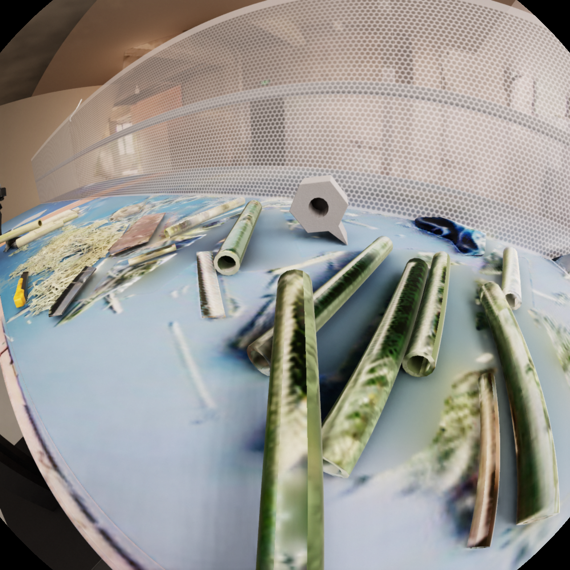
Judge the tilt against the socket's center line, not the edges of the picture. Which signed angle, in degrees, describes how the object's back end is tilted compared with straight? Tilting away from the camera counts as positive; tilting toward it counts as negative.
+3°
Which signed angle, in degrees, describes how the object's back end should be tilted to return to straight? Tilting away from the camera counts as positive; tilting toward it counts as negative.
-3°
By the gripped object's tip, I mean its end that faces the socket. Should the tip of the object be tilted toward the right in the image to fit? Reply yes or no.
yes
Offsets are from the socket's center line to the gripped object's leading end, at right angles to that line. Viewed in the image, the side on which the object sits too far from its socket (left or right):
Left
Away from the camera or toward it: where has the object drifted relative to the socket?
Away from it
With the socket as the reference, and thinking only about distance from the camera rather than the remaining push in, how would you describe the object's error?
Further from the camera than the target
